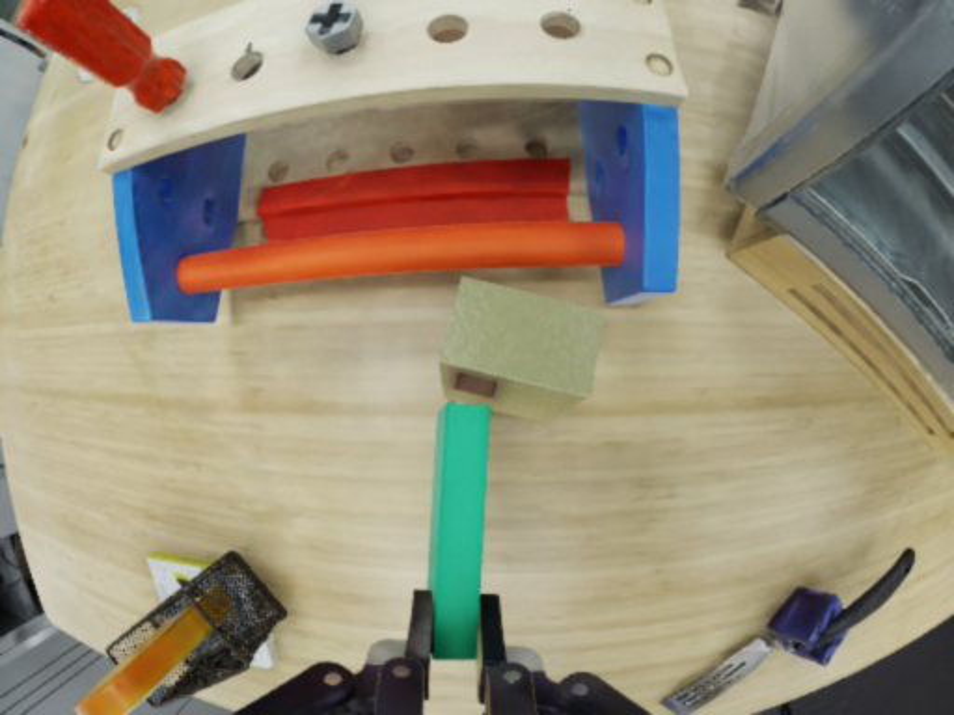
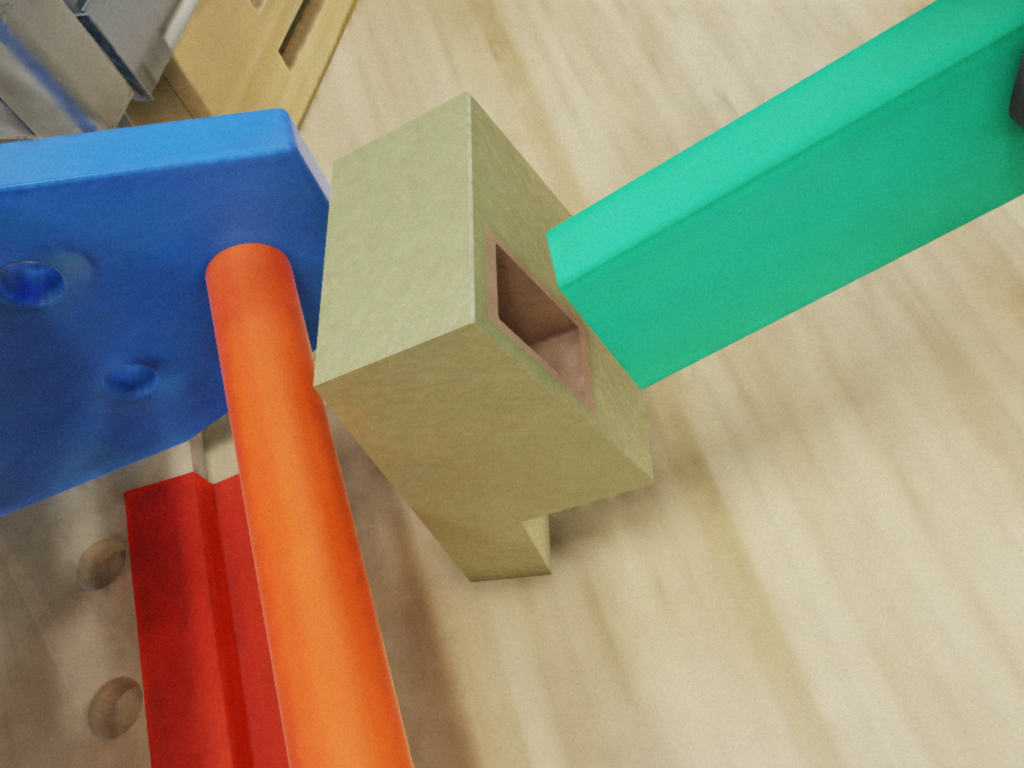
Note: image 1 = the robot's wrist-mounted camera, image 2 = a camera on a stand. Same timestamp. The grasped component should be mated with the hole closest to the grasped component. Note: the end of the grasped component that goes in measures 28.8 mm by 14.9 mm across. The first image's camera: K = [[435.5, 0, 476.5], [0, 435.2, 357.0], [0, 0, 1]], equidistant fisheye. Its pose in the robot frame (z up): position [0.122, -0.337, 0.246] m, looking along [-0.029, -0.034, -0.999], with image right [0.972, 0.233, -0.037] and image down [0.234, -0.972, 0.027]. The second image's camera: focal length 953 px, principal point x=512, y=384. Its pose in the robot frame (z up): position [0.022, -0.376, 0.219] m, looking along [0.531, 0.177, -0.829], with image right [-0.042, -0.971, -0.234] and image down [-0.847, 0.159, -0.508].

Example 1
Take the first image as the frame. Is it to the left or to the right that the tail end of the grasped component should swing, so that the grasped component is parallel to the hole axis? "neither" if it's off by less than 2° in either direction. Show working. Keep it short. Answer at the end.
Leading end at x=461, y=409
50 mm back along its center line: x=453, y=545
If it were straight, that would be at x=428, y=542
The difference has a component of 25.3 px to the right
At about 2.81 px/mm, that's 25.3 / 2.81 = 9.0 mm
Its tail end leans asin(9.0 / 50) = 10° that way, so its leading end points to the left
So: left
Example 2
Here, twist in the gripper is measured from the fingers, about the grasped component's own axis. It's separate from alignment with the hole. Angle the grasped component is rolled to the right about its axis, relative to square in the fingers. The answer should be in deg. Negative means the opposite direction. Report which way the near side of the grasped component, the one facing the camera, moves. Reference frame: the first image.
8
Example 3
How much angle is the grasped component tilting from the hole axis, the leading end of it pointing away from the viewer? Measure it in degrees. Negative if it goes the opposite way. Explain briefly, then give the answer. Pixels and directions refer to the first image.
If it were straight, the grasped component would be seen about 81° from end-on
It's seen about 82° from end-on
Its tail end leans 82 - 81 = 1° away from the viewer, so its leading end points toward the viewer
So: -1
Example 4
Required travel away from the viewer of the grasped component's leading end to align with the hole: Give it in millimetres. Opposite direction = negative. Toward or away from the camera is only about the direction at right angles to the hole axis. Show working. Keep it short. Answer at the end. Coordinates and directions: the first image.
The first image: leading end at x=461, y=409, hole at x=474, y=385
The second image: leading end at x=593, y=313, hole at x=542, y=323
Let g be the gap along the axis, d the offset away from the first image's camera, and s the offset to the right in the first image
s ≈ -2.4 mm
In the first image it looks 9.8 mm out along the axis: 0.98 g + 0.22 d = 9.8
In the second image it looks 1.6 mm across the axis (down is positive): 0.65 d - 0.76 s = 1.6
Solving: g = 10.1 mm, d = -0.3 mm
So: 0.3
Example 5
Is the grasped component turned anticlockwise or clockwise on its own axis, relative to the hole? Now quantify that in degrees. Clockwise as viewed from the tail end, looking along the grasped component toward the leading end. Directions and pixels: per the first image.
9° clockwise
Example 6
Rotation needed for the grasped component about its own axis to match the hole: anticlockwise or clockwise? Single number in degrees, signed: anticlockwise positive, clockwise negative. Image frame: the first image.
9
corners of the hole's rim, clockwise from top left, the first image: x=453, y=370, x=498, y=381, x=491, y=397, x=453, y=388
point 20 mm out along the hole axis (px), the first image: x=461, y=437
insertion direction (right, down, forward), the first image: [0.23, -0.93, 0.28]
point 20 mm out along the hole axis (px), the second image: x=646, y=283
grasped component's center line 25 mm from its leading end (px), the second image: x=728, y=239
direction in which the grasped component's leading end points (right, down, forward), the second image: [-0.84, 0.45, 0.31]
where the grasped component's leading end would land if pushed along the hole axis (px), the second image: x=541, y=333
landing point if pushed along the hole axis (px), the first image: x=468, y=383
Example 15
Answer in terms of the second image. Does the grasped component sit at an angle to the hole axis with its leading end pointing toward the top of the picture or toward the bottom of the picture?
down
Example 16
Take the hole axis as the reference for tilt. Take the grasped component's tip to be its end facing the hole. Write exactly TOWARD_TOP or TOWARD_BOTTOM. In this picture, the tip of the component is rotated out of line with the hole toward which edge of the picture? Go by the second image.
TOWARD_BOTTOM
